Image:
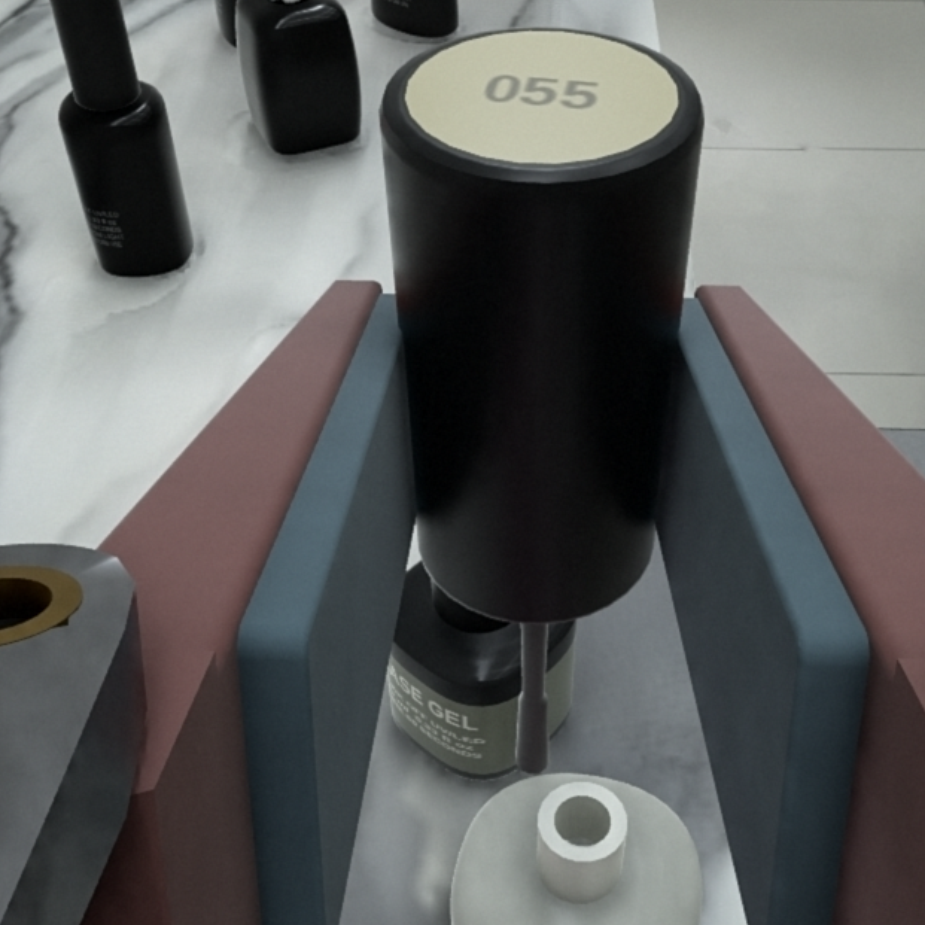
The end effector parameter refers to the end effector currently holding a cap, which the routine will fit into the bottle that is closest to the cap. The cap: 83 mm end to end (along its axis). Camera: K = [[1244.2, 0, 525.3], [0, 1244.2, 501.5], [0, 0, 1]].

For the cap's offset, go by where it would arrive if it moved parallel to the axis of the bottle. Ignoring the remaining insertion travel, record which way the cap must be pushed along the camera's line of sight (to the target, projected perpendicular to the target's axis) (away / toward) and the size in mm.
Away, 0.8 mm

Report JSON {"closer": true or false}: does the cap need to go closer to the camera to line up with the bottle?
{"closer": false}

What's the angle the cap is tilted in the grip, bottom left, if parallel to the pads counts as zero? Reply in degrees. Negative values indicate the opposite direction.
-1

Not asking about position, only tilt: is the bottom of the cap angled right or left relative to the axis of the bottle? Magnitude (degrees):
0 deg
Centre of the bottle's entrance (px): (582, 820)
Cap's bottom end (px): (532, 759)
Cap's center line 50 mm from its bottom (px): (536, 443)
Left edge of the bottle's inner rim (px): (553, 818)
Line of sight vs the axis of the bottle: 30 deg
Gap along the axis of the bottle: 14.4 mm
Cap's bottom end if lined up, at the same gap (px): (587, 756)
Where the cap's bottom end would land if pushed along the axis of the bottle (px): (531, 823)
